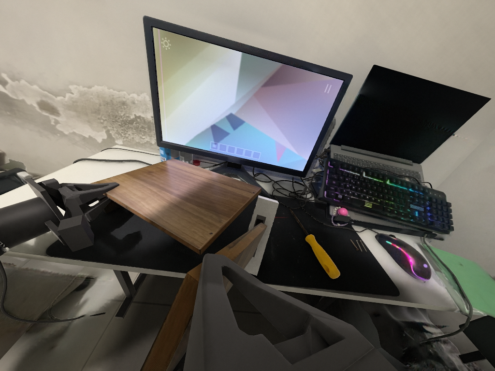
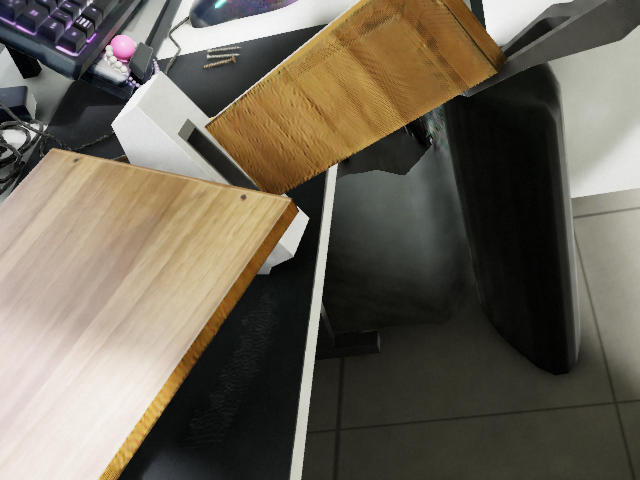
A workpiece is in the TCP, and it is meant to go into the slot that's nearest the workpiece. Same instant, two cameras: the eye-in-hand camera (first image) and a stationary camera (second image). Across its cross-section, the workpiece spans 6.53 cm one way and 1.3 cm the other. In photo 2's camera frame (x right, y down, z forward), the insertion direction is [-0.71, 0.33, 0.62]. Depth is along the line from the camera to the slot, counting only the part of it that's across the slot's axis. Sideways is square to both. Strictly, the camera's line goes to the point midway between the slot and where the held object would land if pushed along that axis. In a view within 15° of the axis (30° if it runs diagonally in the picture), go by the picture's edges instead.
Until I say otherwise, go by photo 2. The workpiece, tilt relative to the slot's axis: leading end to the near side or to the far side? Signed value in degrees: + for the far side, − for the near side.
14
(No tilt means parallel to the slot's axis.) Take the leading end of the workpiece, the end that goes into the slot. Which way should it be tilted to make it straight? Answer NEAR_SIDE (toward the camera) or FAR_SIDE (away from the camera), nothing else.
NEAR_SIDE
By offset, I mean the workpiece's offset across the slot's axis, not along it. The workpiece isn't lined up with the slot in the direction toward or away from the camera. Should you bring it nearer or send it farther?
Nearer
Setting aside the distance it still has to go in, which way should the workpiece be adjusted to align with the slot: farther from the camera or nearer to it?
Nearer
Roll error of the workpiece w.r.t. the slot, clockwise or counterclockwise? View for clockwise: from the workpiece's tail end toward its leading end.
Clockwise
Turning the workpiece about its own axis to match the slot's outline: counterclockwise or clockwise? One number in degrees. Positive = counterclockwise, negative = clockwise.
9
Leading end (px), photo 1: (256, 240)
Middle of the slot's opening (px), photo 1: (255, 236)
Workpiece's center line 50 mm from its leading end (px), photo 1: (249, 248)
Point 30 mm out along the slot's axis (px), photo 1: (254, 243)
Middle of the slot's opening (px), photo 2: (226, 168)
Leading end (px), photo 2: (243, 158)
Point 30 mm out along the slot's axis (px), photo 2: (256, 150)
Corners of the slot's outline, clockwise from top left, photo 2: (195, 127), (263, 194), (257, 208), (186, 140)
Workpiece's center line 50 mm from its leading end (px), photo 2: (282, 132)
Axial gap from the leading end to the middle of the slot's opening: 14.9 mm
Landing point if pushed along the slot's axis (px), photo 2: (228, 167)
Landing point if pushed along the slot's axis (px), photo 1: (256, 237)
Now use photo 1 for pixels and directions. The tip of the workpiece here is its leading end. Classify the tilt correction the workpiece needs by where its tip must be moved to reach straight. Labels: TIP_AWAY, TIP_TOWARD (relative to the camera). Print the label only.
TIP_TOWARD
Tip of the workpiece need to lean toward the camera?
Yes
